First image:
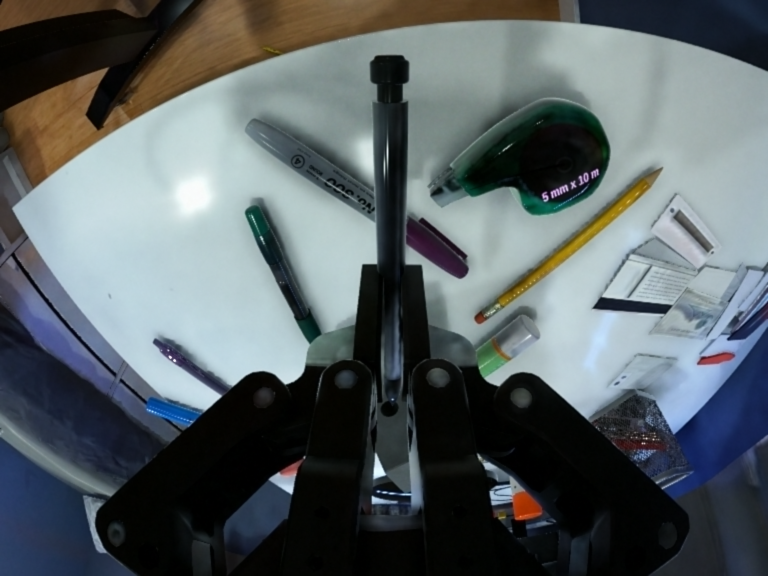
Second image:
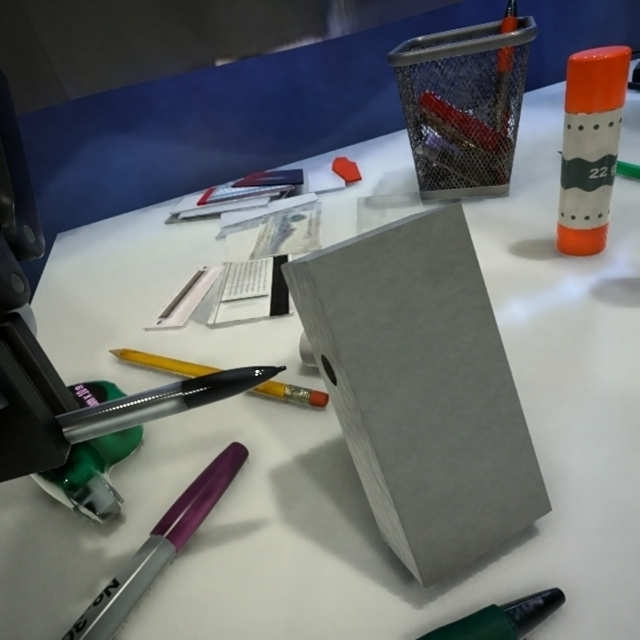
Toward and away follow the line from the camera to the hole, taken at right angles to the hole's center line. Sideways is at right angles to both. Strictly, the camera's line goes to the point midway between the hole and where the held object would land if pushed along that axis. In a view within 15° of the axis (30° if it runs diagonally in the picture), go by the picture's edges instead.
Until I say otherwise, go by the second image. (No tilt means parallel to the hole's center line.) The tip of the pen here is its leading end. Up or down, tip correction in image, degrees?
Up 9°

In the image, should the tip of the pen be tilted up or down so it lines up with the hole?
up

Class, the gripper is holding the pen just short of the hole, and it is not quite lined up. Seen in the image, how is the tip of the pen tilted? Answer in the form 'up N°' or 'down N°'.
down 9°

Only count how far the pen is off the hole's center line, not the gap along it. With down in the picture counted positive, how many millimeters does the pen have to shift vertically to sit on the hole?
5.6 mm

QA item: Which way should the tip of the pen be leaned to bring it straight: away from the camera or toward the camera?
The tip should be leaned 12° away from the camera.

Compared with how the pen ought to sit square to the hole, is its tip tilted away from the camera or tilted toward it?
Toward it

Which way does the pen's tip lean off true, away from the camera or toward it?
Toward

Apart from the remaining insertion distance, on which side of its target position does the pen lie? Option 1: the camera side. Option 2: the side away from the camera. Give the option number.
2

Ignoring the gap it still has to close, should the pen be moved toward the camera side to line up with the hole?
Yes

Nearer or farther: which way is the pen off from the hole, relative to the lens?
Farther
